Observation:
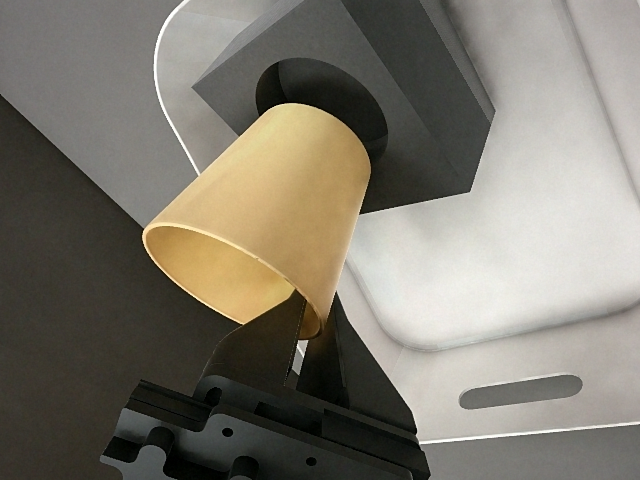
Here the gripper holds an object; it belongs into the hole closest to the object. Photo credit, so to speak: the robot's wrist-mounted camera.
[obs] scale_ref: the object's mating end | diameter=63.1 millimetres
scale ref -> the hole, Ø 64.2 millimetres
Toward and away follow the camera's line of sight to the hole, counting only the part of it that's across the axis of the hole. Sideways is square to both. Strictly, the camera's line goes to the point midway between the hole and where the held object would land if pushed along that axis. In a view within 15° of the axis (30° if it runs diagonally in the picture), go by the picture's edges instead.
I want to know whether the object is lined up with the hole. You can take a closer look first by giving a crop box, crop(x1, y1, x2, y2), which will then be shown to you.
crop(110, 0, 470, 360)
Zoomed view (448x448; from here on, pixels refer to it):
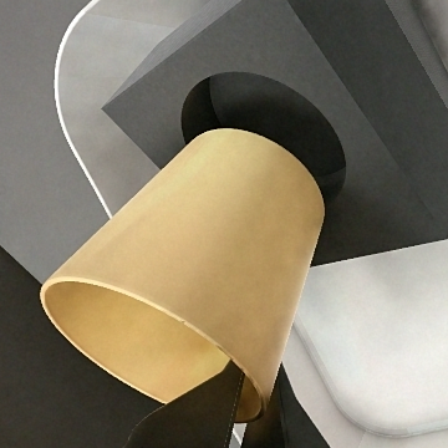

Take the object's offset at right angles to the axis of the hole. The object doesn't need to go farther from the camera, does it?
No, it doesn't.

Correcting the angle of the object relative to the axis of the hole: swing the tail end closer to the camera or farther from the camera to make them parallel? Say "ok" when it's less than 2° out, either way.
ok
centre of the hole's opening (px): (260, 153)
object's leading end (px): (253, 190)
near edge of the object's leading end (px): (282, 143)
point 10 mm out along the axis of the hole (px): (249, 171)
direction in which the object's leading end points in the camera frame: [0.40, -0.77, 0.49]
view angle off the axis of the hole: 48°
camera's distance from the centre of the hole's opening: 20.5 cm
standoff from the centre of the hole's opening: 6.9 mm
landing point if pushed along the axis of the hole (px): (260, 178)
